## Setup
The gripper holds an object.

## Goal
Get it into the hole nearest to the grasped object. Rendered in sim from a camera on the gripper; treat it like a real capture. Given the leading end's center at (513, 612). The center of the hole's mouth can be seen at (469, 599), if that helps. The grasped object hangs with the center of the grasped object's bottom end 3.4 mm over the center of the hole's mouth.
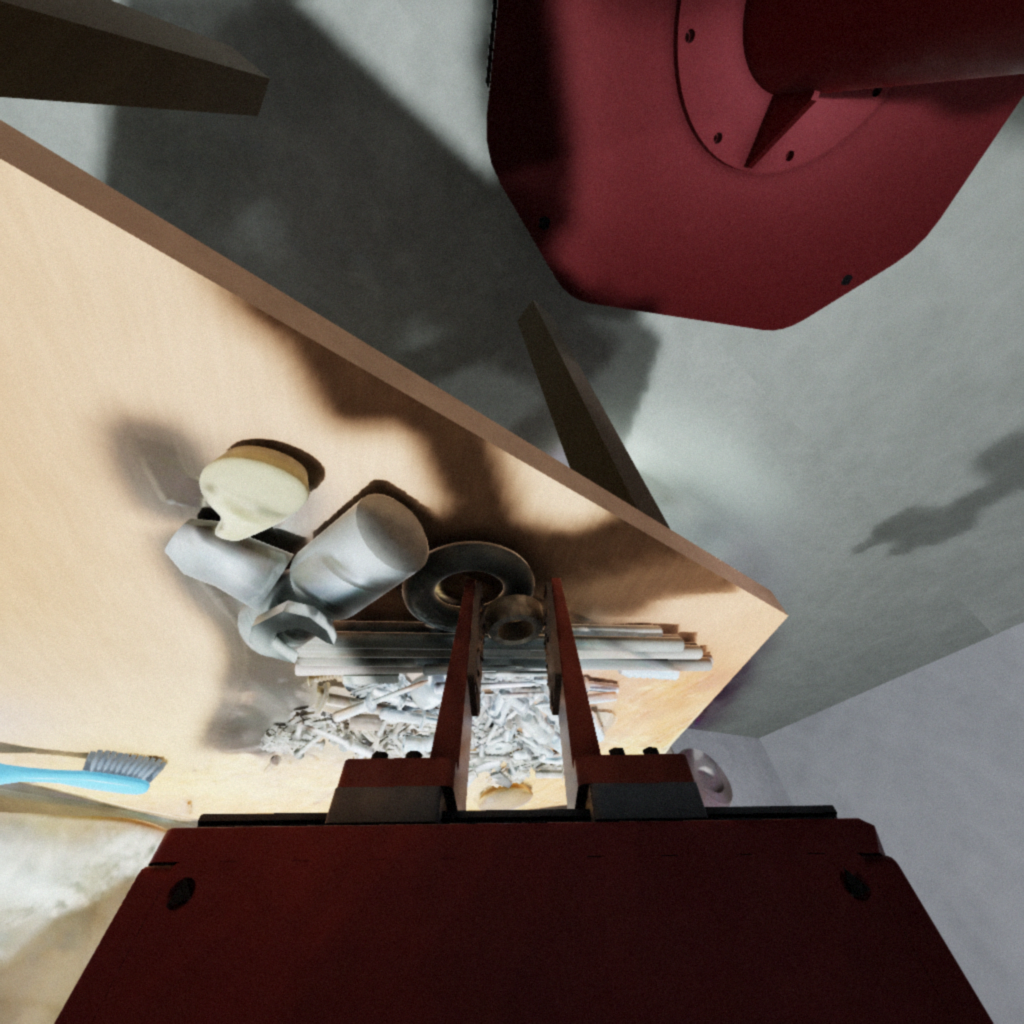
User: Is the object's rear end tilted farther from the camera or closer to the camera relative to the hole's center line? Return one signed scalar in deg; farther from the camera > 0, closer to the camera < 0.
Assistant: 1.0
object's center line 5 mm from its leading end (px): (514, 623)
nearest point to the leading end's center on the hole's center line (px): (470, 607)
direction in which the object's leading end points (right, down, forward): [-0.11, -0.67, 0.73]
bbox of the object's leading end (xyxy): [484, 594, 542, 628]
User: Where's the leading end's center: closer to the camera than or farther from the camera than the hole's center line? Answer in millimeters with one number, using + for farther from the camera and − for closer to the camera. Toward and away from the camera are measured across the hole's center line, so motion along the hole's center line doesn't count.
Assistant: 6.2
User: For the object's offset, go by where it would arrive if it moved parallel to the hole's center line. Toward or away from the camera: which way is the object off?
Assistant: Away from the camera
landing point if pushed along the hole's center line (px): (512, 605)
